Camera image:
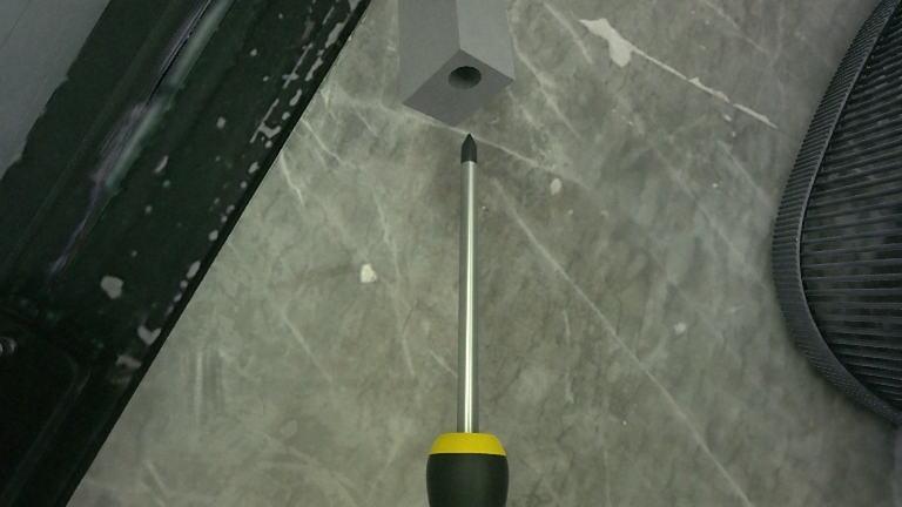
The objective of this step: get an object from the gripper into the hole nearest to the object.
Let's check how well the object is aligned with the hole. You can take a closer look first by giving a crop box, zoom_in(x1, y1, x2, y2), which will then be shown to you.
zoom_in(360, 60, 530, 230)
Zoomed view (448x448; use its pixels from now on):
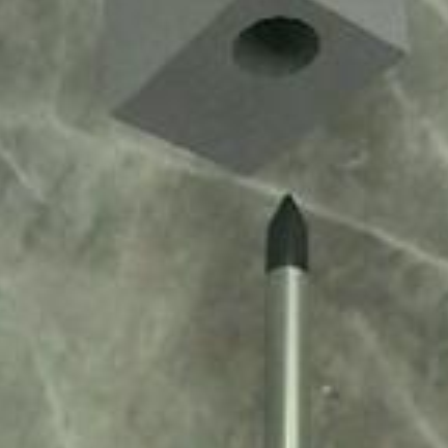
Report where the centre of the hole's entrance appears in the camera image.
[276, 48]
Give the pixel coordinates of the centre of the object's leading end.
[288, 195]
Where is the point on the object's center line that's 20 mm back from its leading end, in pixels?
[287, 318]
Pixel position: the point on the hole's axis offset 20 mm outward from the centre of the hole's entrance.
[287, 170]
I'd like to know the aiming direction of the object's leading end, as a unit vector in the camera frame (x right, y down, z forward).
[0.02, -0.90, 0.44]
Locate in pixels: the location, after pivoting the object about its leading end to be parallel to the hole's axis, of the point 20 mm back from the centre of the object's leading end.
[299, 325]
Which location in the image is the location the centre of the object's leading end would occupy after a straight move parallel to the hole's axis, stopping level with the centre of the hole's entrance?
[277, 81]
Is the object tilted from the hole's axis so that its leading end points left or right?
Right
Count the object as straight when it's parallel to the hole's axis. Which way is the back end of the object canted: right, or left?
It's canted left.
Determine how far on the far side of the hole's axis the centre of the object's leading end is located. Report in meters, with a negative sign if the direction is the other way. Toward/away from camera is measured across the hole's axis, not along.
0.0067
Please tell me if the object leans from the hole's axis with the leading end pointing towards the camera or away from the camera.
Away
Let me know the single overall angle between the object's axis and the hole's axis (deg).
6
